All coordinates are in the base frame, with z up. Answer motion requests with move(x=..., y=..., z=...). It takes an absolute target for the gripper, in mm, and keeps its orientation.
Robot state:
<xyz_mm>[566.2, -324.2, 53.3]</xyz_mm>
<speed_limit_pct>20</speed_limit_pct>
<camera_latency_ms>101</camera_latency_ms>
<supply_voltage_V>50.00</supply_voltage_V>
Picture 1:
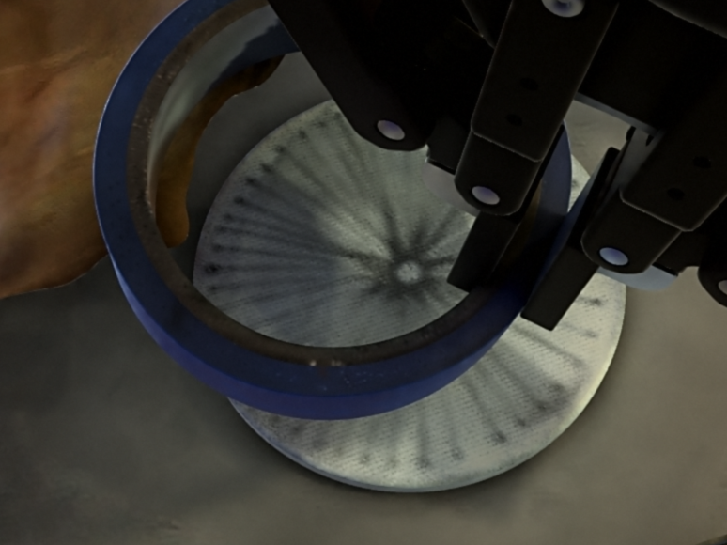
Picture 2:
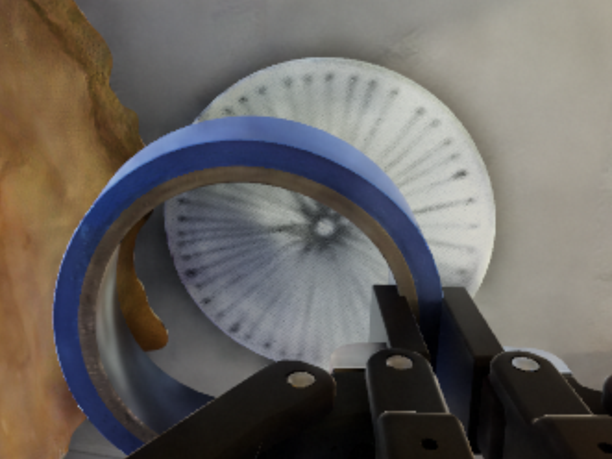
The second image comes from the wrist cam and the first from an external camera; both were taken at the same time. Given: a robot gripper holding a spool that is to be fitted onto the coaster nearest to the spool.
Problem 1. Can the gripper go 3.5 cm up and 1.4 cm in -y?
move(x=566.2, y=-338.2, z=88.3)
